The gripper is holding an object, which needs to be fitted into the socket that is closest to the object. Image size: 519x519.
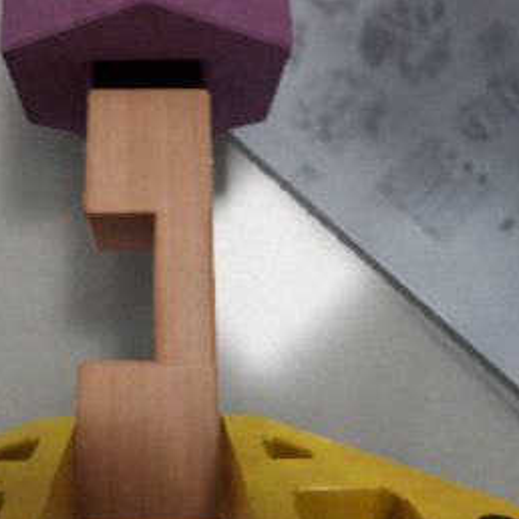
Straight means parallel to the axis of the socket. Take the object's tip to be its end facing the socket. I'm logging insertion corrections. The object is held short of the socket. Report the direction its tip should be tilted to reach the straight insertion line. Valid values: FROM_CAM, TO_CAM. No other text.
TO_CAM
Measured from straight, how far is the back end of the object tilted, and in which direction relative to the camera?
3°, toward the camera
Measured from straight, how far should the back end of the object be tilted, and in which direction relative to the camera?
3°, away from the camera
